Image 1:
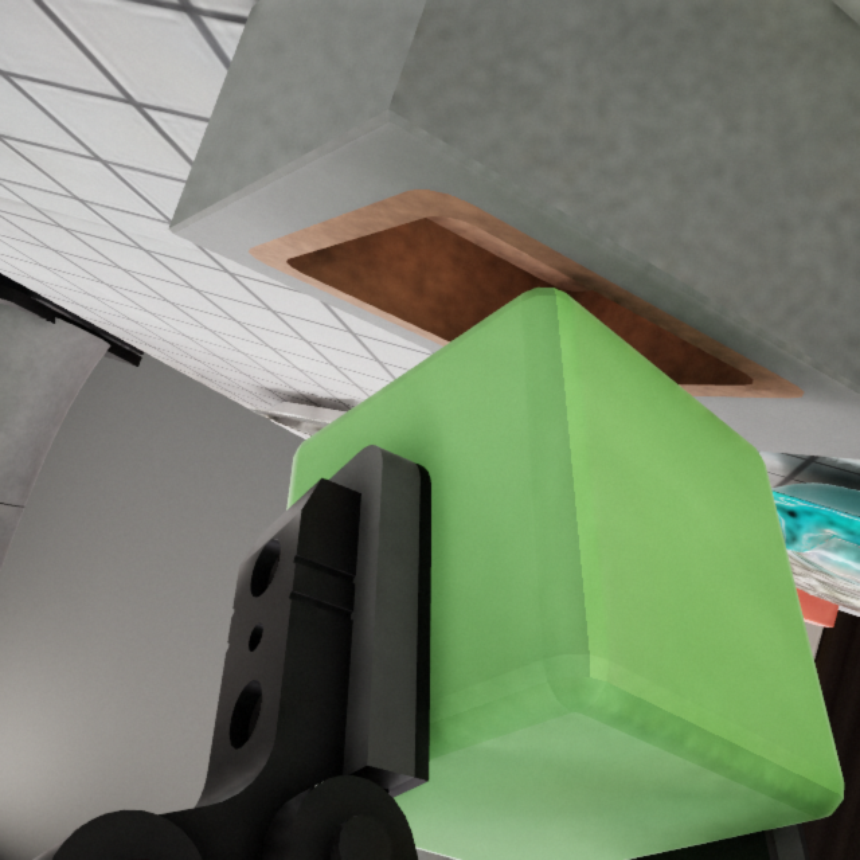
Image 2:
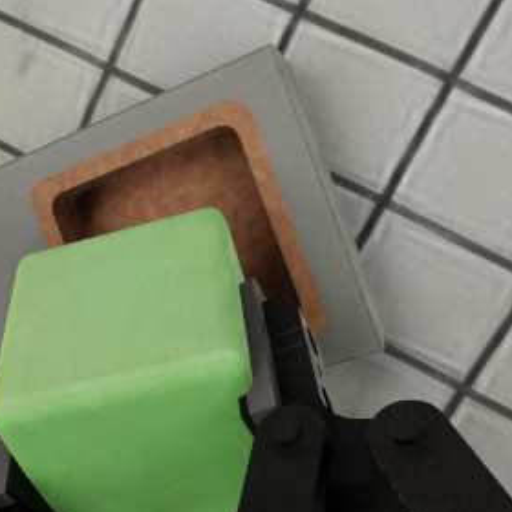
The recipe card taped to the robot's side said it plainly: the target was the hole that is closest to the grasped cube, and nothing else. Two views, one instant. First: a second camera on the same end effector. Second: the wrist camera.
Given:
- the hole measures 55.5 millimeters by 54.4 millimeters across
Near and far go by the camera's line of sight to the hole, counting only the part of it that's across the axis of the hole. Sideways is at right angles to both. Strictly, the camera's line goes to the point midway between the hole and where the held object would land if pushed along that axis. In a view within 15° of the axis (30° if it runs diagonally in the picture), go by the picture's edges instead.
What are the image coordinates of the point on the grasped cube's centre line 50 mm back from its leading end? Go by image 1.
(548, 804)
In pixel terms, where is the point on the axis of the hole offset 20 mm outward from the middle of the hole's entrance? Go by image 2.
(150, 265)
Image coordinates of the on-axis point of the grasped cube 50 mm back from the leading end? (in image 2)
(147, 467)
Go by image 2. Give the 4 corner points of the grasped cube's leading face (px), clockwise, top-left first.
(18, 254), (218, 201), (263, 347), (88, 386)
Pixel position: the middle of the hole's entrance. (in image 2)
(171, 256)
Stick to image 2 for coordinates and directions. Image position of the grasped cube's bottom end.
(146, 302)
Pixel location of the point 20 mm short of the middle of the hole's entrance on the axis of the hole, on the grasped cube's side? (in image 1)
(464, 444)
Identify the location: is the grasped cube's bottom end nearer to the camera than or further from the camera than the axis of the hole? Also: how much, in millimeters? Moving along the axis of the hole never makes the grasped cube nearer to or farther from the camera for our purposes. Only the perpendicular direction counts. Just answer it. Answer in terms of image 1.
nearer, 4.4 mm
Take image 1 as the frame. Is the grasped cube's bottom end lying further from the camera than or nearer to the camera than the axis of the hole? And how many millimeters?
nearer, 4.4 mm
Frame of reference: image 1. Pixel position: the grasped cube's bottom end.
(527, 445)
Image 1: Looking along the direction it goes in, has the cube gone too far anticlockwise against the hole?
No
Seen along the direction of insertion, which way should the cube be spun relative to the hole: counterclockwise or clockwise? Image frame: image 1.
It should be spun counterclockwise.
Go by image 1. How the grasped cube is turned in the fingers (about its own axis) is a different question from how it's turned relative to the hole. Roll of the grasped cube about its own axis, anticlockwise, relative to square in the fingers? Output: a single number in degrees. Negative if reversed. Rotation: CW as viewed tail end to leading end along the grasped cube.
-9
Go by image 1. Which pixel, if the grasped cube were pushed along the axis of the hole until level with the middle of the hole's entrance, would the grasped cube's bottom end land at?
(563, 329)
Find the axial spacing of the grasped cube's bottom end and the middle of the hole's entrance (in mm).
17.8 mm
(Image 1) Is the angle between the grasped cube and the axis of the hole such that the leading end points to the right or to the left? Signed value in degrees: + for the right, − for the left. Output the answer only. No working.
-16
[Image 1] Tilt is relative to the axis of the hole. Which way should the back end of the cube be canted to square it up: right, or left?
It should be canted left.
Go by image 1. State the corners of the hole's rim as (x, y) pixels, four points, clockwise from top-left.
(278, 262), (447, 210), (767, 385), (538, 383)
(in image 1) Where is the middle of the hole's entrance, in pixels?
(504, 319)
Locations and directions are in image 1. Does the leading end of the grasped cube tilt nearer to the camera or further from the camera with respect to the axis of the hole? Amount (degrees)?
further, 31 deg
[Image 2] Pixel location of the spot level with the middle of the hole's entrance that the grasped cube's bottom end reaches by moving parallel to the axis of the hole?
(165, 292)
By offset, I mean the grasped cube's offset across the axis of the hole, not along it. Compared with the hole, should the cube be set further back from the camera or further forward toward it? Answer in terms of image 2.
Further forward
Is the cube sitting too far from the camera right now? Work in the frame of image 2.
Yes
